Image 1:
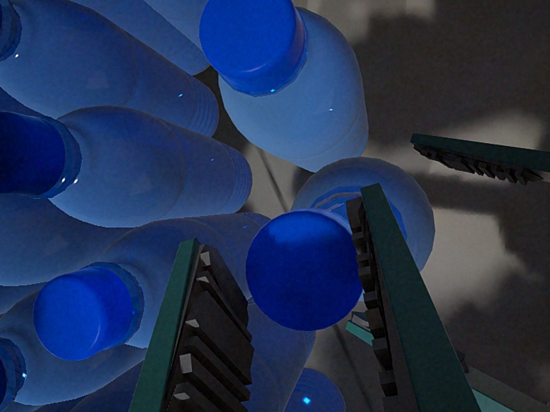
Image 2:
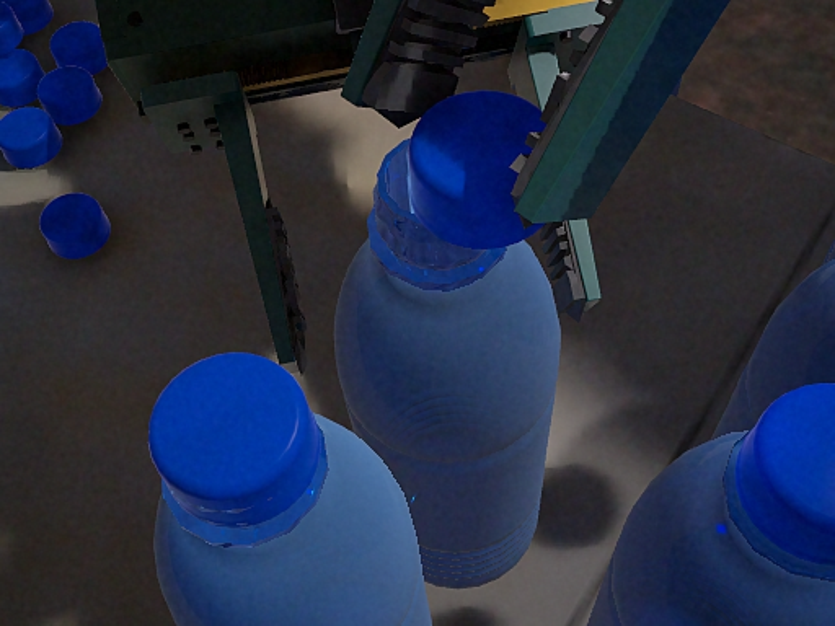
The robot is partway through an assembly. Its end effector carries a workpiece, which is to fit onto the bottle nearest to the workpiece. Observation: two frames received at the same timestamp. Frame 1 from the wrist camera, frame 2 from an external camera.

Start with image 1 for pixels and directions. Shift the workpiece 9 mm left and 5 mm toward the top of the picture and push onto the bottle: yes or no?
No. That move goes the wrong way. Shift the workpiece 9 mm right and 5 mm toward the top of the picture. Then slide it straight on.
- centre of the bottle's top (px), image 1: (347, 242)
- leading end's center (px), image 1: (311, 263)
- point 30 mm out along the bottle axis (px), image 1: (335, 258)
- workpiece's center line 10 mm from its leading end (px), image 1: (304, 269)
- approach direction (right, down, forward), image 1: [0.25, -0.01, 0.97]
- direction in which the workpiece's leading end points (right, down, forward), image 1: [0.25, -0.01, 0.97]
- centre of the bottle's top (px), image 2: (436, 176)
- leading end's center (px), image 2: (483, 189)
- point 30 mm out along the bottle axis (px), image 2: (429, 65)
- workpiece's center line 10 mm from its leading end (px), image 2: (483, 155)
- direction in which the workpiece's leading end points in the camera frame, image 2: [0.06, 0.53, 0.84]
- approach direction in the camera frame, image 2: [0.06, 0.53, 0.85]
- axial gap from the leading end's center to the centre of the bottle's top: 2 mm
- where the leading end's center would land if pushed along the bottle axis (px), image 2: (483, 195)
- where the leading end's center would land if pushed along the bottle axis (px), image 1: (312, 262)
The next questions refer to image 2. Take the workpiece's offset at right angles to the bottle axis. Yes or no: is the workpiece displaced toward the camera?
Yes
